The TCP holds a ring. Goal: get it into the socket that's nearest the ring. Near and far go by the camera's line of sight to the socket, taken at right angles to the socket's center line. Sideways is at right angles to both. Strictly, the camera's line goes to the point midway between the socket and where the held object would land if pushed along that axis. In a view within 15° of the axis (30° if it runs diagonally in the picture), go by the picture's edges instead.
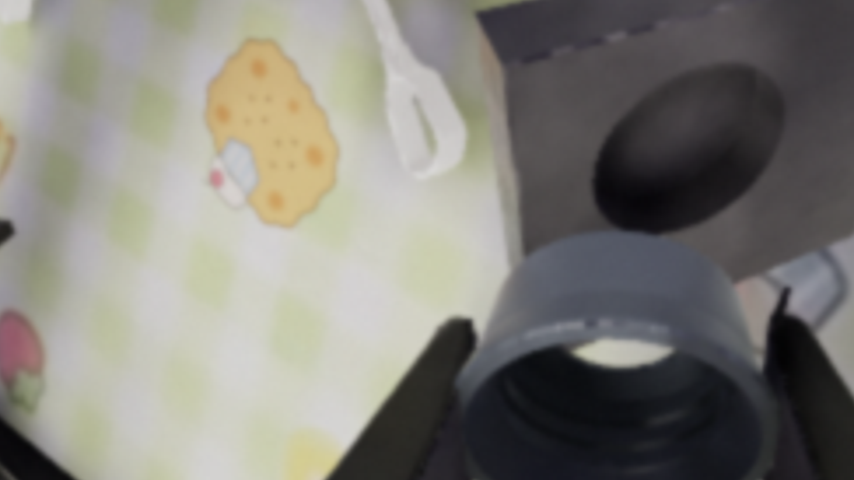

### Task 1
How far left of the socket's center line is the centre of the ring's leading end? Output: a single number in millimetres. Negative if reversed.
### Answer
+20.5
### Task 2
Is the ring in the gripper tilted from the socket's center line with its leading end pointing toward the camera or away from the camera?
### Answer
Away
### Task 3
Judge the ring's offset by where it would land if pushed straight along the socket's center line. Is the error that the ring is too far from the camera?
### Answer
No
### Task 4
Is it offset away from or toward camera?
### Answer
Toward
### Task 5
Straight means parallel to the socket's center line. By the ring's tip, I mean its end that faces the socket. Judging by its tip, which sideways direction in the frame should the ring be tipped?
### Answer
Left
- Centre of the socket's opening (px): (693, 153)
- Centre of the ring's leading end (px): (619, 319)
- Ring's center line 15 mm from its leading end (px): (612, 436)
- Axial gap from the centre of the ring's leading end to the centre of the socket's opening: 24.4 mm
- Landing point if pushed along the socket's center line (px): (552, 185)
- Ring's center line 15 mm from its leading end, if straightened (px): (674, 429)
